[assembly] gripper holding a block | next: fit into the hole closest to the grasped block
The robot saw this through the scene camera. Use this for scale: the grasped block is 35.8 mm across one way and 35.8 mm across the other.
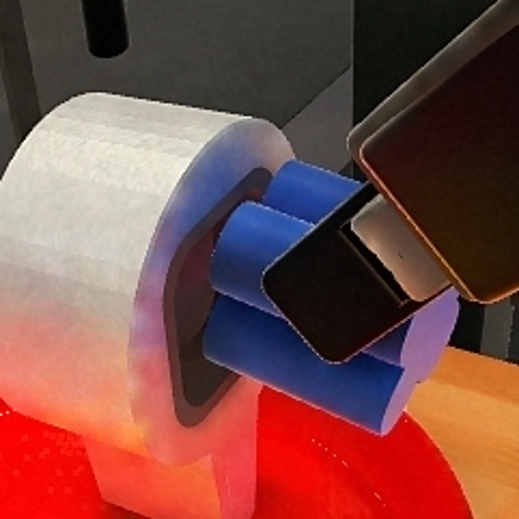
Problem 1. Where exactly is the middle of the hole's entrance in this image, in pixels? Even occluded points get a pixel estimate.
(226, 299)

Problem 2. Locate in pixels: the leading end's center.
(250, 260)

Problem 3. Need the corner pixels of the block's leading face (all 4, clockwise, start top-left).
(213, 229), (304, 143), (281, 286), (198, 375)

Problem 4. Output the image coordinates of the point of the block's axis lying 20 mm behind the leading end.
(340, 296)

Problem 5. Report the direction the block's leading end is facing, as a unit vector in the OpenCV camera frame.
[-0.82, -0.42, 0.39]

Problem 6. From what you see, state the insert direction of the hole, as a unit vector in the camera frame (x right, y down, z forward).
[-0.82, -0.29, 0.50]

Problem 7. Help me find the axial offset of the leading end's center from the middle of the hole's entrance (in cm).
0.47

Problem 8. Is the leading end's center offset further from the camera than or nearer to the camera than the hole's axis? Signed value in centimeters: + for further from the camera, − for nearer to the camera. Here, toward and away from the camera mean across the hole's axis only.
-0.37

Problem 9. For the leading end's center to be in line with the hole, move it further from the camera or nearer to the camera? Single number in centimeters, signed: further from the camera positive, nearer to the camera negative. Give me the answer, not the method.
0.37

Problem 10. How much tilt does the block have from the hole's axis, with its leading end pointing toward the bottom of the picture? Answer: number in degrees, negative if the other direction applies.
-8

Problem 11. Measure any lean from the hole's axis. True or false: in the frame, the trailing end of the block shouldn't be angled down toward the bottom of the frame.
True

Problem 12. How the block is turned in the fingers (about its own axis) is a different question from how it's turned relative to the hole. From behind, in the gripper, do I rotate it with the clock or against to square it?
with

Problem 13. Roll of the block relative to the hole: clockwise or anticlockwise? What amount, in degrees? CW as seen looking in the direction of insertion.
1 deg clockwise

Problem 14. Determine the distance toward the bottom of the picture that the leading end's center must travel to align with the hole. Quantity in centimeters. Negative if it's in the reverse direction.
0.88

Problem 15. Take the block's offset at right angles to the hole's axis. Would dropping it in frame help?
Yes

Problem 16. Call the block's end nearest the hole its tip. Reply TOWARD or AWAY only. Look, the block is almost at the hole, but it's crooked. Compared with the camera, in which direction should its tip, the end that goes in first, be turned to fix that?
AWAY

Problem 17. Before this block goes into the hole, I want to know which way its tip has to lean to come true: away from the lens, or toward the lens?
Away from the lens
